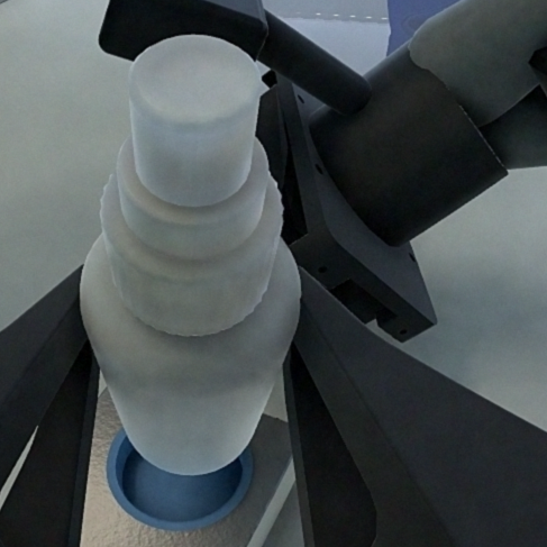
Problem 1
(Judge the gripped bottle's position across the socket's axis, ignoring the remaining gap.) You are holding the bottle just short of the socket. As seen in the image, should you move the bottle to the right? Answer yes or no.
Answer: No

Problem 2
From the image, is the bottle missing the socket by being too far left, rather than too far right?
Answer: No

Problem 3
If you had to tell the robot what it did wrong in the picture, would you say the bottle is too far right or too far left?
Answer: I'd say it's too far right.

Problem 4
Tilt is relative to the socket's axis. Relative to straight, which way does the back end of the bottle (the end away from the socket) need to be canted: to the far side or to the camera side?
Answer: Far side

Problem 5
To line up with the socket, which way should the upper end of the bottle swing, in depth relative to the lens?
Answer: Away from the lens

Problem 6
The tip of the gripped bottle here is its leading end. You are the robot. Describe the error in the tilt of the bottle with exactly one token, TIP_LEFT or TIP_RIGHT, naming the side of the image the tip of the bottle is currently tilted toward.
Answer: TIP_LEFT

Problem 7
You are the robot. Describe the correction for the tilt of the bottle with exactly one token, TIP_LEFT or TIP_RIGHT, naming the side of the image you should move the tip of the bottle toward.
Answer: TIP_RIGHT

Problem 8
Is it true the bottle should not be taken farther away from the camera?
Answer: Yes

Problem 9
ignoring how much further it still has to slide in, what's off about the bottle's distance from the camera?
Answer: it's too far

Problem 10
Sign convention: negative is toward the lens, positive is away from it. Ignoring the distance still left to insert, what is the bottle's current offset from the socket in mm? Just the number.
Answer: 2.9
